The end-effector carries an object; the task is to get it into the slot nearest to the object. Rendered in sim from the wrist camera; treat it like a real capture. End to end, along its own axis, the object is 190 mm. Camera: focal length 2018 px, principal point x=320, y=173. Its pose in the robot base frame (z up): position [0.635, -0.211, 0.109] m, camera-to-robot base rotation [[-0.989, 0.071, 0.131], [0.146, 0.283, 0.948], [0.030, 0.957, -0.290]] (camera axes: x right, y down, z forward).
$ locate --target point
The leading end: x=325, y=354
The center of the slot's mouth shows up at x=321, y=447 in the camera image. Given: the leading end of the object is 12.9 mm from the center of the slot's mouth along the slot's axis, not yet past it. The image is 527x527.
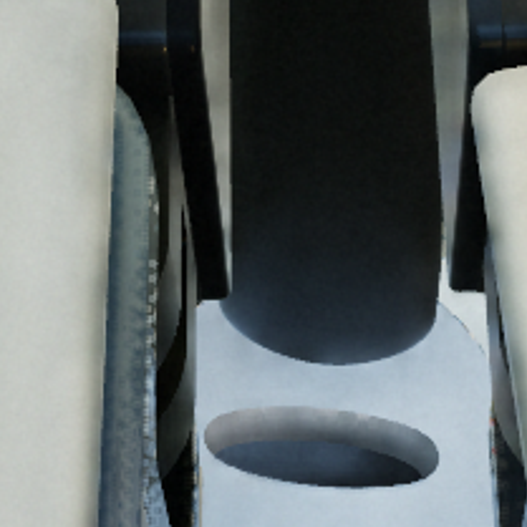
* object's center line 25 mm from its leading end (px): x=327, y=233
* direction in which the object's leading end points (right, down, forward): [-0.01, 0.47, 0.88]
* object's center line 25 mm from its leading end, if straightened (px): x=333, y=290
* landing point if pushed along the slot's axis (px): x=322, y=381
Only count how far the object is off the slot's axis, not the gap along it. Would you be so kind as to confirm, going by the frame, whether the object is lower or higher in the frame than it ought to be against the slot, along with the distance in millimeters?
Higher, 6 mm
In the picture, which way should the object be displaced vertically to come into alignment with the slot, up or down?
Down
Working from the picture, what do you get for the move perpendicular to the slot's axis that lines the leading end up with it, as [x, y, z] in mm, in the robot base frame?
[0.3, 0.0, 6.5]
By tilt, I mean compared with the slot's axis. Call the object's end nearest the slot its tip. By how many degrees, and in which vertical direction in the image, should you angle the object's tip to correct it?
11° up
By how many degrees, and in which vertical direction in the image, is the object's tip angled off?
11° down
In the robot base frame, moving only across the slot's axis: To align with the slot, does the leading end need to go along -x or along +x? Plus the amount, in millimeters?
0 mm
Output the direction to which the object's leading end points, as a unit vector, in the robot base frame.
[0.16, 0.97, 0.20]
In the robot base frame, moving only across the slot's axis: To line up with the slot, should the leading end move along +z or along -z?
+z
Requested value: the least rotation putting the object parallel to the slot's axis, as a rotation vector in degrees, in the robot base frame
[-11, 2, -1]
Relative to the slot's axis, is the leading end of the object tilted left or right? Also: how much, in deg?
right, 1 degree
